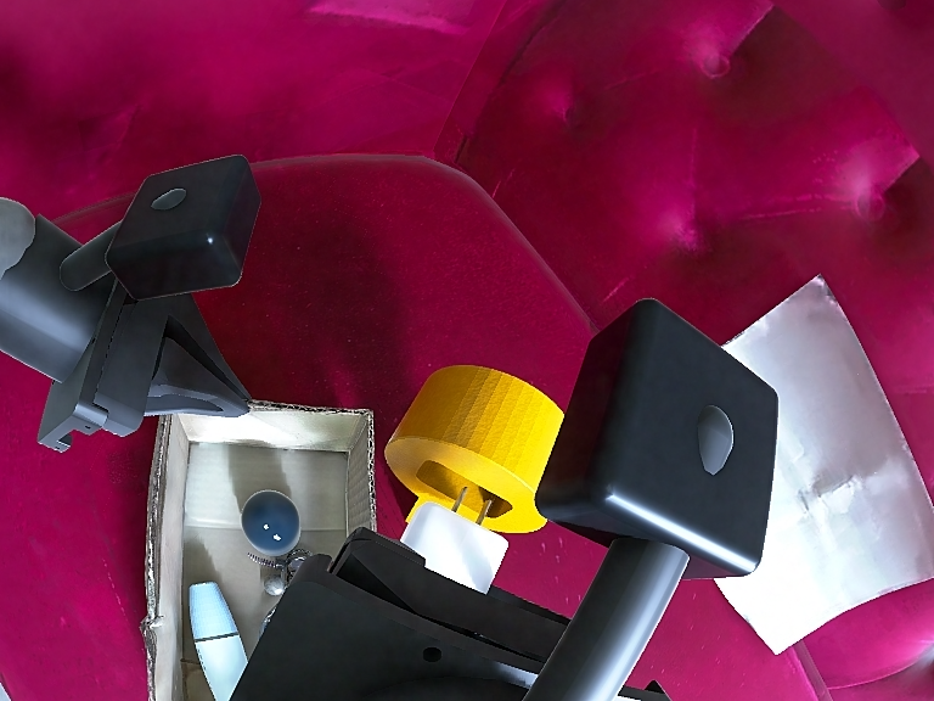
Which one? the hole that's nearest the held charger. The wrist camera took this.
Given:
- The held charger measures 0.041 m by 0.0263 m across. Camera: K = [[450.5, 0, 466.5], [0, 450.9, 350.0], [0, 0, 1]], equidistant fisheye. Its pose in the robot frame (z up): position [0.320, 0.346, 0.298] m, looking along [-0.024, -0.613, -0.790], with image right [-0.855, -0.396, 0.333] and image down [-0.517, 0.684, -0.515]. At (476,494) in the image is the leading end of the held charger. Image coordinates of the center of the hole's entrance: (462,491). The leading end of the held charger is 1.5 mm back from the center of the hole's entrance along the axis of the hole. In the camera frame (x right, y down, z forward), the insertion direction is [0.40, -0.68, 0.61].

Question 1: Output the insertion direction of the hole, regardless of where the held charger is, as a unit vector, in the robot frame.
[0.00, -1.00, 0.00]

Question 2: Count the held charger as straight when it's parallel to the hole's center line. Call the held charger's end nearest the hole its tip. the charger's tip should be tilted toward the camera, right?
no

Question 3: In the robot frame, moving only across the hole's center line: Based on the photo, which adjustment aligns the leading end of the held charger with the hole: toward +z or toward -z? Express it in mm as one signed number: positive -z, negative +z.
9.3

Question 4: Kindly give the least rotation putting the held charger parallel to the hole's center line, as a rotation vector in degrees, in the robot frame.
[5, 0, -1]

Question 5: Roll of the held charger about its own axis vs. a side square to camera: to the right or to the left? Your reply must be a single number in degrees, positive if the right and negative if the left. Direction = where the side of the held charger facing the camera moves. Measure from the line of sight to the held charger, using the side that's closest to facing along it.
13

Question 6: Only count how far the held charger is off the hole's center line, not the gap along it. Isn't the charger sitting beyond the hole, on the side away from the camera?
No

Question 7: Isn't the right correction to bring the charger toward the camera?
No

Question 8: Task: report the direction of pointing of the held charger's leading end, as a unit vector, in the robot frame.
[0.02, -1.00, 0.09]

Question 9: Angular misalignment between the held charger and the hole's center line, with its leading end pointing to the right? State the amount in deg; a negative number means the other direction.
0

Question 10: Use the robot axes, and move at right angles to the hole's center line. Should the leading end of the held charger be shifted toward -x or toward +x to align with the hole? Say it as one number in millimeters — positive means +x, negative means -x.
4.7

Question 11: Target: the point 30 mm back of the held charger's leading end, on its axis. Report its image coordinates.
(448,553)

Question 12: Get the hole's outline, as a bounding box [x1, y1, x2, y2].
[412, 456, 517, 520]

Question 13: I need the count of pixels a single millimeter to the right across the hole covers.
2.1

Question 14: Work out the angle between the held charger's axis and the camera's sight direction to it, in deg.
73°

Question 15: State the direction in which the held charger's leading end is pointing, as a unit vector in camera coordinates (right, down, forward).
[0.41, -0.74, 0.54]

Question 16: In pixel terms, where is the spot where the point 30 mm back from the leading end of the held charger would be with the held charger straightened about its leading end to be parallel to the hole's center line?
(449,552)

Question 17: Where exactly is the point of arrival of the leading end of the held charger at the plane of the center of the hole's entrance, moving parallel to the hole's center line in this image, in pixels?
(478,491)
